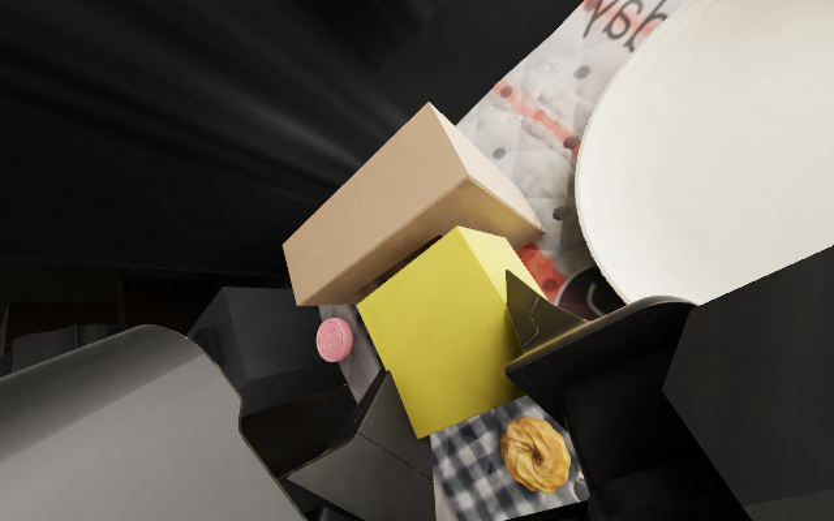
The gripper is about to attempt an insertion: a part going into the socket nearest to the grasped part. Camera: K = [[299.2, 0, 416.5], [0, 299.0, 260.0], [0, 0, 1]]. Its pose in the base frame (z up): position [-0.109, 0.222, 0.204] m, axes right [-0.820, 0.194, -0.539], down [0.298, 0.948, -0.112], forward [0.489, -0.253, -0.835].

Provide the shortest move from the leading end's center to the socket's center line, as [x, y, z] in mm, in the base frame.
[14.4, 3.1, -17.3]
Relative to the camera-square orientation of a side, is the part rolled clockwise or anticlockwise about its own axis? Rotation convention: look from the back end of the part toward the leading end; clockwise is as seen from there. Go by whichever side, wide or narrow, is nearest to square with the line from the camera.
Anticlockwise
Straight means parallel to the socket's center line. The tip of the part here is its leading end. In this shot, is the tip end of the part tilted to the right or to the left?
It's tilted to the left.
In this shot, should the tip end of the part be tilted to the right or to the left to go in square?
It should be tilted to the right.
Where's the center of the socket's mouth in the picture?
(425, 271)
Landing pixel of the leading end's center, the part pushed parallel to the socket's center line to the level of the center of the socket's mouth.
(430, 254)
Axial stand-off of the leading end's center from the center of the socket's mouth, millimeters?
7.6 mm
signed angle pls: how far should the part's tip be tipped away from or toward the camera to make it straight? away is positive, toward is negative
+3°
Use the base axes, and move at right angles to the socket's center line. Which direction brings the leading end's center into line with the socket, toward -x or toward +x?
+x
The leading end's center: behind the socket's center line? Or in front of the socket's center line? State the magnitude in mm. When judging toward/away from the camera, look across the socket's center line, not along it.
Hard to tell from this view: somewhere between 26.0 mm in front and 16.0 mm in front. I'd look again from closer, or from another side.
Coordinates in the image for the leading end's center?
(436, 268)
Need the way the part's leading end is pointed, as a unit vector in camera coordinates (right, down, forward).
[-0.47, -0.83, 0.30]
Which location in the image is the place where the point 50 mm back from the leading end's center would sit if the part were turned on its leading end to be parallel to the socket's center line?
(482, 372)
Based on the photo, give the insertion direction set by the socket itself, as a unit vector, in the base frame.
[0.21, -0.98, 0.00]
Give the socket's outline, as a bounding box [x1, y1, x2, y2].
[350, 234, 490, 295]
